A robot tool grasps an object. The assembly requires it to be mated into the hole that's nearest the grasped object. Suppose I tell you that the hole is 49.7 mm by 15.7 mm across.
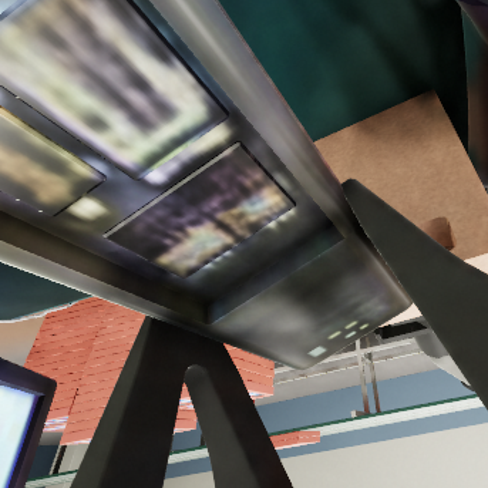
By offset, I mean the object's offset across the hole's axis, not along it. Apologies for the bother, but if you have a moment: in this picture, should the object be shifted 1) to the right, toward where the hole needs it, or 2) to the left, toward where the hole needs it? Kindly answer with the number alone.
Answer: 1

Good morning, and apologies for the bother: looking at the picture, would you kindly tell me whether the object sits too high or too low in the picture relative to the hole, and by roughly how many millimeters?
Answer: Too low, by 29.3 mm

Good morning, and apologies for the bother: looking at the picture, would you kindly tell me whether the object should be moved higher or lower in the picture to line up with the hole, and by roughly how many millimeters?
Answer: Higher, by 29.3 mm

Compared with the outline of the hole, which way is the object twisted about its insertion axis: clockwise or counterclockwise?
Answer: It's twisted counterclockwise.

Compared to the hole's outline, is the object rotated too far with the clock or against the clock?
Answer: against

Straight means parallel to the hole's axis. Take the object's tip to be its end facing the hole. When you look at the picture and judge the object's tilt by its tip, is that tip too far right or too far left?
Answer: The tip is too far right.

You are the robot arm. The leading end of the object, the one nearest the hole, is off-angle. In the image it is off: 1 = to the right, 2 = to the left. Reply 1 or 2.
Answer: 1

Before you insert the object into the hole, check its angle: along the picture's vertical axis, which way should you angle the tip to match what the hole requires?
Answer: Up

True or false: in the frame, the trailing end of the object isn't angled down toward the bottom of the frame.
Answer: True
